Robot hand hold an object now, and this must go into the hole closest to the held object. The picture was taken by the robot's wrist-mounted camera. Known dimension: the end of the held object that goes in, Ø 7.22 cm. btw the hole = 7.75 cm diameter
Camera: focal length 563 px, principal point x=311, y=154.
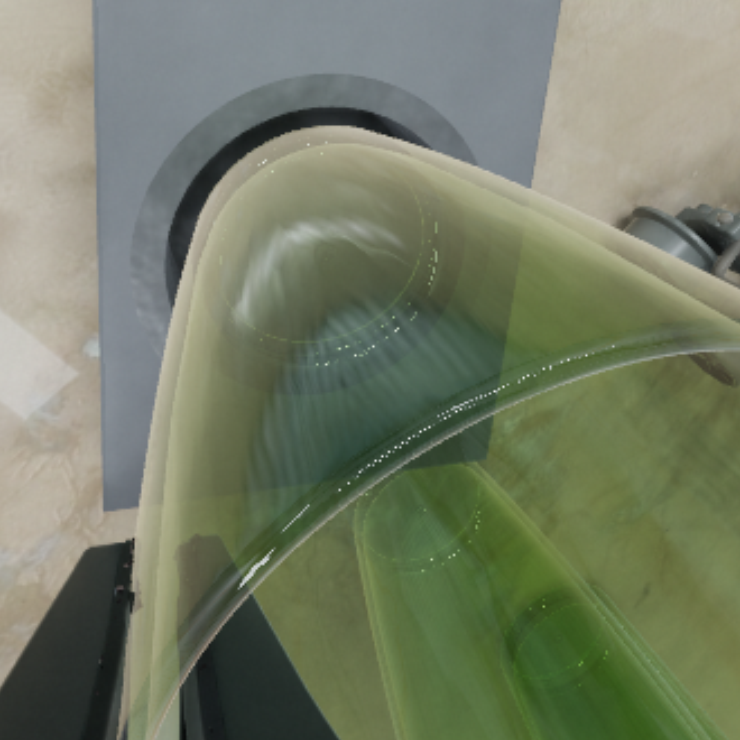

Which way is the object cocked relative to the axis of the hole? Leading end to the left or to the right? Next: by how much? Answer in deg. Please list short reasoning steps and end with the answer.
Leading end at x=321, y=246
50 mm back along its center line: x=402, y=391
If it were straight, that would be at x=400, y=370
The difference has a component of 3.8 px to the right
At about 5.94 px/mm, that's 3.8 / 5.94 = 0.6 mm
Its rear end leans asin(0.6 / 50) = 1° that way, so its leading end points to the left
Final answer: left, 1 degree

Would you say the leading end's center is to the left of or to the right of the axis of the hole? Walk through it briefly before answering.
Leading end at x=321, y=246, hole at x=324, y=259
Gap along the axis ≈ 3.5 mm
Pushed straight in, it lands at x=317, y=241
Its miss has a component of 6.7 px to the left
Scale that way ≈ 3.9 px/mm
Offset = 6.7 / 3.9 = 1.7 mm
Final answer: left

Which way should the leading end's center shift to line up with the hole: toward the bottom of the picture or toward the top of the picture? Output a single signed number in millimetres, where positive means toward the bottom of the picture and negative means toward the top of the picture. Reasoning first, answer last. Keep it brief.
Leading end at x=321, y=246, hole at x=324, y=259
Gap along the axis ≈ 3.5 mm
Pushed straight in, it lands at x=317, y=241
Its miss has a component of 19.1 px toward the top of the picture
Scale that way ≈ 3.72 px/mm
Offset = 19.1 / 3.72 = 5.1 mm
Final answer: 5.1

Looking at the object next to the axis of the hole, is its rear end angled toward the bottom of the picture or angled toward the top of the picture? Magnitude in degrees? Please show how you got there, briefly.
Leading end at x=321, y=246
50 mm back along its center line: x=402, y=391
If it were straight, that would be at x=400, y=370
The difference has a component of 22.0 px toward the bottom of the picture
At about 5.47 px/mm, that's 22.0 / 5.47 = 4.0 mm
Its rear end leans asin(4.0 / 50) = 5° that way, so its leading end points toward the top of the picture
Final answer: down, 5 degrees

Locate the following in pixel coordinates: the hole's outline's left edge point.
x=164, y=276

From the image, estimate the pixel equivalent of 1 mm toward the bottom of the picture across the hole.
3.7

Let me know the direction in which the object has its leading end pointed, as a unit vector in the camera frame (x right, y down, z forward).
[-0.25, -0.31, 0.92]
